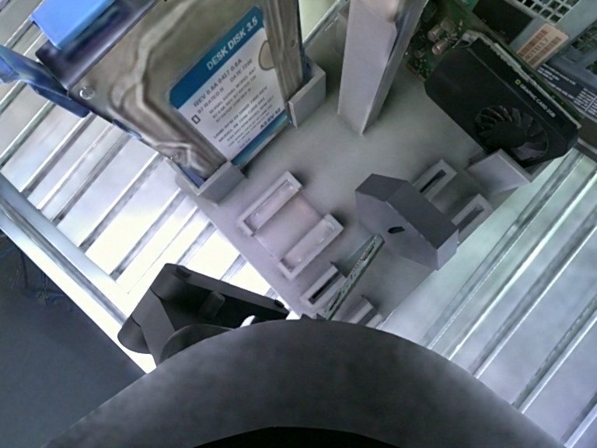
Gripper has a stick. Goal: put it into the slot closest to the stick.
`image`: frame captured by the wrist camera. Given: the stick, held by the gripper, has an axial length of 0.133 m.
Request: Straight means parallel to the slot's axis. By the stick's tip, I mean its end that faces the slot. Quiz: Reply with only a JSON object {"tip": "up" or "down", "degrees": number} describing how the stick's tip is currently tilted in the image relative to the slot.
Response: {"tip": "up", "degrees": 10.4}
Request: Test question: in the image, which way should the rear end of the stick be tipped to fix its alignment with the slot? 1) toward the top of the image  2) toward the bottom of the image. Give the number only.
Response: 1
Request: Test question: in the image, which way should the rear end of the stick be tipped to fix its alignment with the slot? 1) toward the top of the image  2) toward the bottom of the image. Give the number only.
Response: 1
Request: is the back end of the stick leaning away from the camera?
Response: yes
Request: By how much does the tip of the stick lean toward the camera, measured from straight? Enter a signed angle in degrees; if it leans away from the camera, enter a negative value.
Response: 14.6°
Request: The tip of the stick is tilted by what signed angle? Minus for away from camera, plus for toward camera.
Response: +14.6°
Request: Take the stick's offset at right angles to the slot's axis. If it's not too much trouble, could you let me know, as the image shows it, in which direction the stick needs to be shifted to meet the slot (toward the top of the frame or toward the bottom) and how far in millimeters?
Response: Toward the bottom of the frame, 3 mm
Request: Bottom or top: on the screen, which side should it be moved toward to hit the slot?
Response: bottom
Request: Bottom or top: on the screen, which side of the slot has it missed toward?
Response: top
